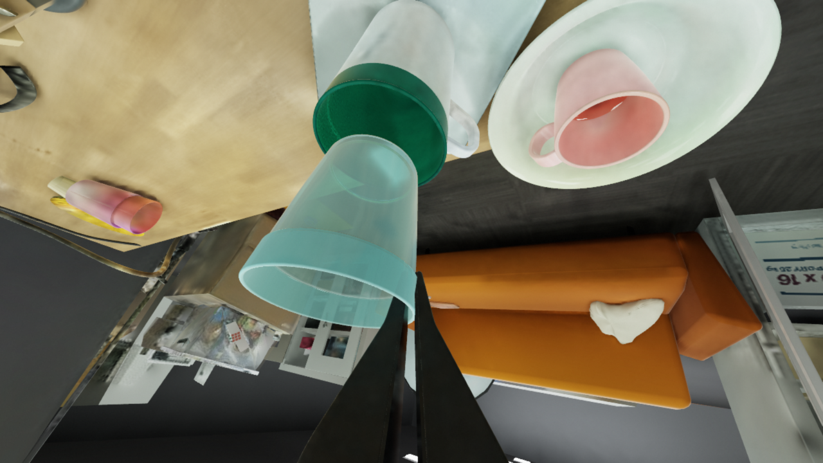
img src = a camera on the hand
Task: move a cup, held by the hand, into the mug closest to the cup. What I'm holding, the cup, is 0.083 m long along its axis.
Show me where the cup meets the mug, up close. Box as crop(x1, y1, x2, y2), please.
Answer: crop(200, 0, 550, 350)
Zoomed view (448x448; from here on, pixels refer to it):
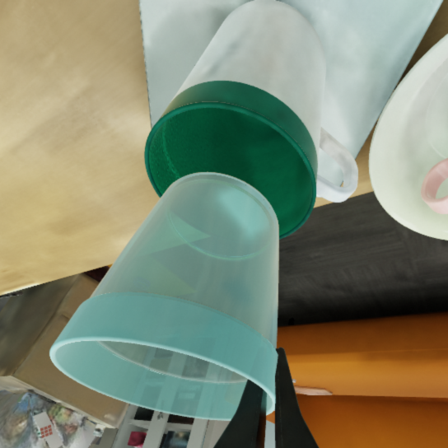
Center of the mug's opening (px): [230, 189]
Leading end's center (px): [221, 220]
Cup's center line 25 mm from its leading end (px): [208, 260]
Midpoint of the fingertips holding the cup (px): [272, 358]
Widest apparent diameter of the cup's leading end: 119 px
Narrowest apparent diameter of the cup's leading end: 82 px
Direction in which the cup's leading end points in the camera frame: [0.14, -0.82, 0.55]
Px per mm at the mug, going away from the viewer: 1.7
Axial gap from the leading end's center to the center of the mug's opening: 3.2 mm
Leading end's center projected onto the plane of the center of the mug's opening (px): [223, 215]

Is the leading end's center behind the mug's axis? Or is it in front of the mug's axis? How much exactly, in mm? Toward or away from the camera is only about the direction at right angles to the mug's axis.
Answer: 18.0 mm behind

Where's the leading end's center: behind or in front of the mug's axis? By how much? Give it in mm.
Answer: 18.0 mm behind

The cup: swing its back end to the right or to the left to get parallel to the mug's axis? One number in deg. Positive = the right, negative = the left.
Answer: 0

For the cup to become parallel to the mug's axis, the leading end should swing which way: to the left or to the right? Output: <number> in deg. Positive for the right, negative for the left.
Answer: 0

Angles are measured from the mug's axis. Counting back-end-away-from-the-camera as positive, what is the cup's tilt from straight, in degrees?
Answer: -4 degrees

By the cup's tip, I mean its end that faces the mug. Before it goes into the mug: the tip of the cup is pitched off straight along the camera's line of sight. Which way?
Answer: Away from the lens
